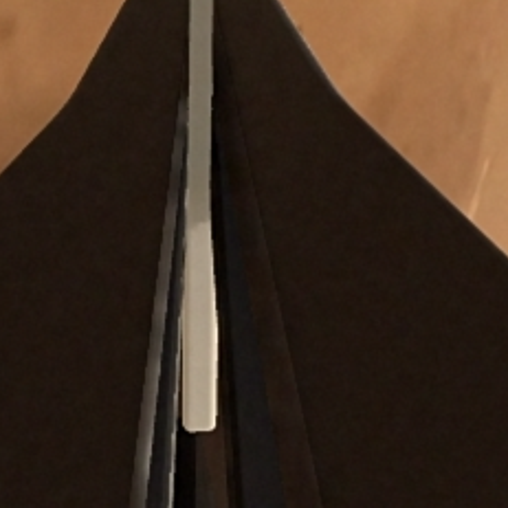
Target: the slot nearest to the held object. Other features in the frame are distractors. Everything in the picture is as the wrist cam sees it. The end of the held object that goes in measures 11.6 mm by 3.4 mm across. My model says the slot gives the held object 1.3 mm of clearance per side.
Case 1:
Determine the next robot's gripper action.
Swing the held object's rear end 3° away from the camera, pivoting on its leading end. Roll it 10° counterclockwise, as seen from its rear end. Shift the held object 2 mm left and 3 mm away from the camera. Then slide it straight in.
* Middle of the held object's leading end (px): (198, 386)
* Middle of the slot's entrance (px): (182, 471)
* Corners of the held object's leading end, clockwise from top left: (182, 341), (212, 341), (215, 435), (182, 435)
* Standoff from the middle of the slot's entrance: 14 mm
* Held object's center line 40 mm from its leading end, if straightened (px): (205, 41)
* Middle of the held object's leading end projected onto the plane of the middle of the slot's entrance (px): (196, 494)
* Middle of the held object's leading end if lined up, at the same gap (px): (184, 364)
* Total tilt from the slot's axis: 3°
